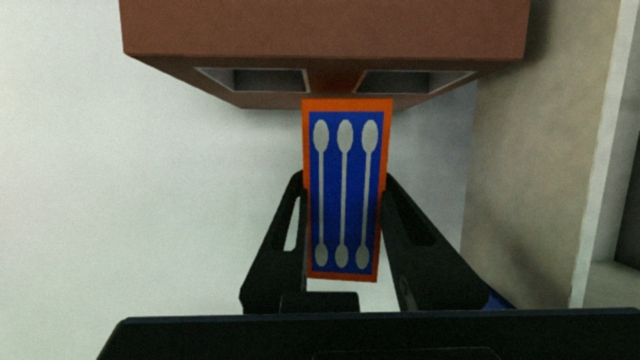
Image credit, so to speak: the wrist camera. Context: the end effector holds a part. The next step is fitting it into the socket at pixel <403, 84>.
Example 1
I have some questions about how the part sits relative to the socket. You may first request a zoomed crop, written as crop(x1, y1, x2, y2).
crop(190, 0, 550, 360)
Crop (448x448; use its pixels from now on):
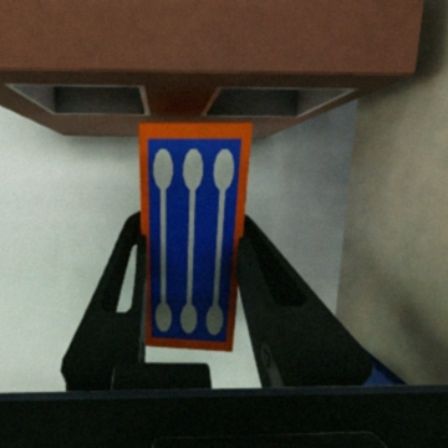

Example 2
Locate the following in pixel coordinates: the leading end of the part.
(194, 122)

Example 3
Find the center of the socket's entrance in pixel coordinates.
(265, 104)

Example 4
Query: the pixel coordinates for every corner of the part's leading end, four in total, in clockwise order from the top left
(138, 122), (252, 121), (237, 122), (151, 123)

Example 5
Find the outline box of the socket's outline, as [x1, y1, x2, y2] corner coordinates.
[205, 88, 349, 116]

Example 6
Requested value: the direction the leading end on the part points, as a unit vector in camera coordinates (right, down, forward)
[0.00, -0.95, -0.31]

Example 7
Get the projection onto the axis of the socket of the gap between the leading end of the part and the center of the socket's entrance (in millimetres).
6.1

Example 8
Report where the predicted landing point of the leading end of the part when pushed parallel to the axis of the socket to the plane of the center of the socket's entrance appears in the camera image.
(194, 105)

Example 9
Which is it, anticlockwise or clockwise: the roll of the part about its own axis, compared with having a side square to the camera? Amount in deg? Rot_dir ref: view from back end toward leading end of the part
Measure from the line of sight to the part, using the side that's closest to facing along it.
0°

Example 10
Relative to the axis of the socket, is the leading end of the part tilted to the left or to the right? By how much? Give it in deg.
1° right

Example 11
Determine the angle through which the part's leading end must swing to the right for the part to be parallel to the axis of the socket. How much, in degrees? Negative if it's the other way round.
-1

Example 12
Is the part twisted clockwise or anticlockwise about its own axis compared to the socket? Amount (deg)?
5° anticlockwise

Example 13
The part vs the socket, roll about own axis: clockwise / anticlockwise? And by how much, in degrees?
5° anticlockwise

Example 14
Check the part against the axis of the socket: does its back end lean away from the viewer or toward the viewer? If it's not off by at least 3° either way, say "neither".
Away

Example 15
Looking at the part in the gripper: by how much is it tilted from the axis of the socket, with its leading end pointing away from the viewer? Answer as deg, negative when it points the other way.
-10

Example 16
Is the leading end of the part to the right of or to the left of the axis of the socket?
Left

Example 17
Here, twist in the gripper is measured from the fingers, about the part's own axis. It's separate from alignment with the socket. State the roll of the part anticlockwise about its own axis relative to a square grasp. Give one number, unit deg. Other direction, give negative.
7
